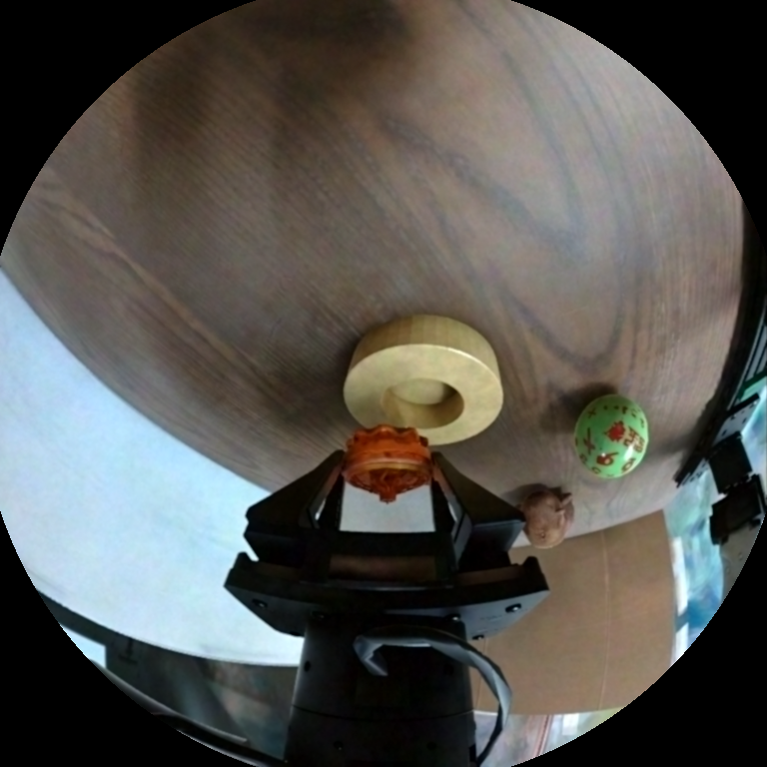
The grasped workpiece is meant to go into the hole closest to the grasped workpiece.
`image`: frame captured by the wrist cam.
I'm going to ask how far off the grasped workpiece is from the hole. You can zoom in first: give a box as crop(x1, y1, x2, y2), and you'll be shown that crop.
crop(300, 300, 530, 530)
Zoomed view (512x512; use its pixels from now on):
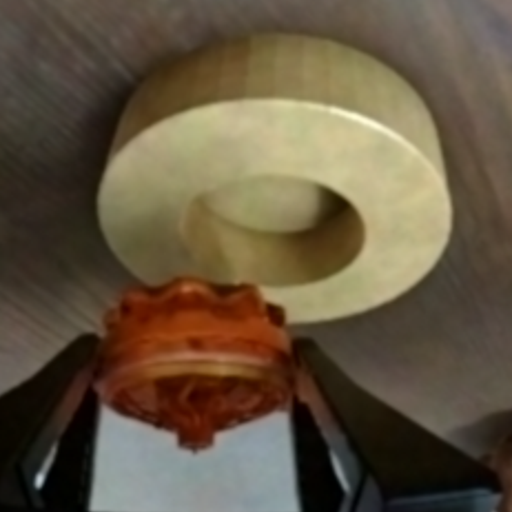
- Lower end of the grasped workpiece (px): (194,319)
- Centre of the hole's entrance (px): (272,237)
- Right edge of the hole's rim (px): (364,246)
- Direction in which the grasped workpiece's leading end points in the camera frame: [0.00, -0.79, 0.61]
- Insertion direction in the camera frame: [0.14, -0.75, 0.65]
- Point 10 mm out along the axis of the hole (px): (271,266)
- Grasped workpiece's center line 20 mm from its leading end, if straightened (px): (184,386)
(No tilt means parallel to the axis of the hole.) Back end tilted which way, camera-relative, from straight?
Away from the camera.
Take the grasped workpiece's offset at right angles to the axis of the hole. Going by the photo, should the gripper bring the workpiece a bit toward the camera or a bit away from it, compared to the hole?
A bit toward the camera, 5.8 mm.
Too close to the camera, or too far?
Too far.
